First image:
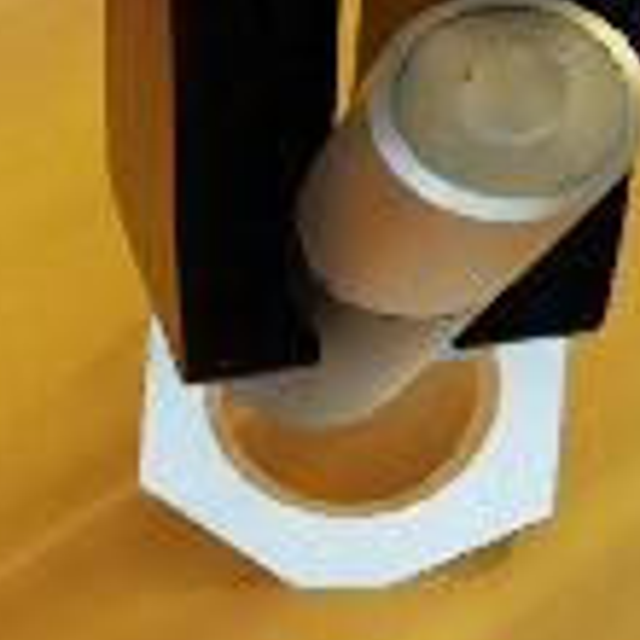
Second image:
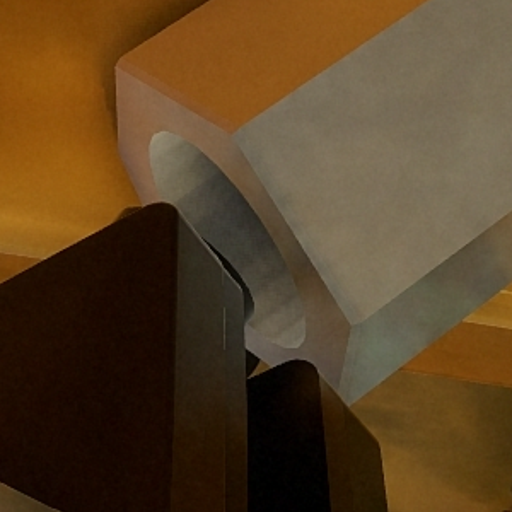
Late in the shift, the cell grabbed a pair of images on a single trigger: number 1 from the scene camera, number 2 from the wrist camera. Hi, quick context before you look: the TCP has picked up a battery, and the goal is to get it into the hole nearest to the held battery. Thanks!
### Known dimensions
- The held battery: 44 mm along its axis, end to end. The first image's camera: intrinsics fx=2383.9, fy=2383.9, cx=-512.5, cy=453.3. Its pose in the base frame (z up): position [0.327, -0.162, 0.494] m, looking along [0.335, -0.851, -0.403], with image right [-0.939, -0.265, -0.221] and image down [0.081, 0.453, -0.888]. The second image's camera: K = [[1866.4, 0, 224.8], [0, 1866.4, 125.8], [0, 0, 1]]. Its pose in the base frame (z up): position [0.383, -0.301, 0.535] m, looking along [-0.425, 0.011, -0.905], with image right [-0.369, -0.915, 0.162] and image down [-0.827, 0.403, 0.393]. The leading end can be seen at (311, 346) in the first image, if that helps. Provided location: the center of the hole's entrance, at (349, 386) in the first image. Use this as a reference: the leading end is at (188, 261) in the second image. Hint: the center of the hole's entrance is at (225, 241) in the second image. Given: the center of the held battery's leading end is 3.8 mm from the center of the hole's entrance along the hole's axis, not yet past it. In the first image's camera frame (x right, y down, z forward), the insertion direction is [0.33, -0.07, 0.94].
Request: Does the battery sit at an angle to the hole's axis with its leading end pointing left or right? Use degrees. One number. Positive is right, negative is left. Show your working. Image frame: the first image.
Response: Leading end at (311, 346)
30 mm back along its center line: (434, 193)
If it were straight, that would be at (308, 364)
The difference has a component of 122.6 px right
At about 23.45 px/mm, that's 122.6 / 23.45 = 5.2 mm
Its back end leans asin(5.2 / 30) = 10° that way, so its leading end points left
Answer: -10
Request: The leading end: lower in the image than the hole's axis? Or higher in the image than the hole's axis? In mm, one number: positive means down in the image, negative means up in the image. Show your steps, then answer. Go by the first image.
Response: Leading end at (311, 346), hole at (349, 386)
Gap along the axis ≈ 3.8 mm
Pushed straight in, it lands at (311, 344)
Its miss has a component of 41.6 px up in the image
Scale that way ≈ 16.99 px/mm
Offset = 41.6 / 16.99 = 2.4 mm
Answer: -2.4
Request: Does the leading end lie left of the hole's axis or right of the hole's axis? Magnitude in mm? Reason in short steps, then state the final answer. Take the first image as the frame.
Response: Leading end at (311, 346), hole at (349, 386)
Gap along the axis ≈ 3.8 mm
Pushed straight in, it lands at (311, 344)
Its miss has a component of 38.4 px left
Scale that way ≈ 18.01 px/mm
Offset = 38.4 / 18.01 = 2.1 mm
Answer: 2.1 mm left
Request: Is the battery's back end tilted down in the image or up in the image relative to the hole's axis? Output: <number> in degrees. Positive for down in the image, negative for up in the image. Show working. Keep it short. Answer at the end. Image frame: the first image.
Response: Leading end at (311, 346)
30 mm back along its center line: (434, 193)
If it were straight, that would be at (308, 364)
The difference has a component of 170.8 px up in the image
At about 22.07 px/mm, that's 170.8 / 22.07 = 7.7 mm
Its back end leans asin(7.7 / 30) = 15° that way, so its leading end points down in the image
Answer: -15
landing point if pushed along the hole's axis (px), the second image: (236, 228)
